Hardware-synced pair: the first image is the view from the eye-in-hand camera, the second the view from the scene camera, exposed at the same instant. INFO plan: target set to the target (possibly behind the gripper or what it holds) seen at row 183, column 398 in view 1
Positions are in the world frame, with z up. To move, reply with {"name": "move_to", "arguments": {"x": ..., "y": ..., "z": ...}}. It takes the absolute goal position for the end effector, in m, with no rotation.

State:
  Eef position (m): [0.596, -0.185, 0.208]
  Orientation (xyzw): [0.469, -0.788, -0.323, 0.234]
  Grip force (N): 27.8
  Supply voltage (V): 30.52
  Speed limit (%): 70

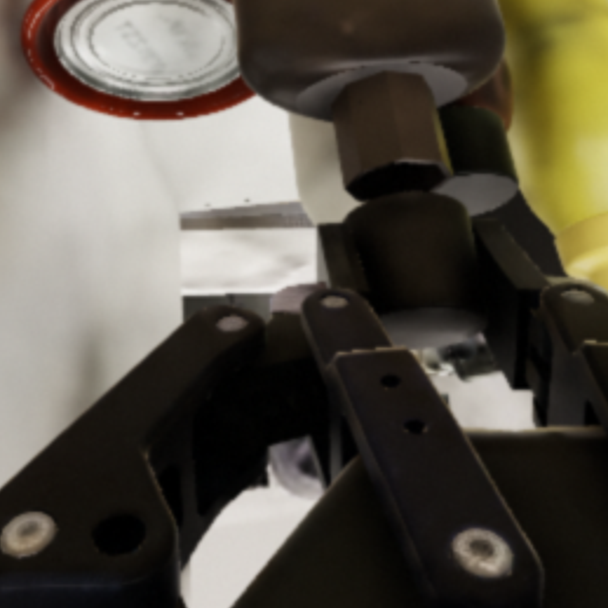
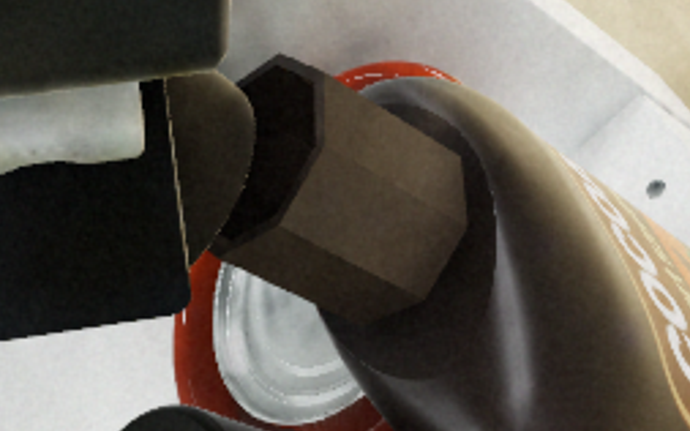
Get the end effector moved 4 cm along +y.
{"name": "move_to", "arguments": {"x": 0.596, "y": -0.145, "z": 0.208}}
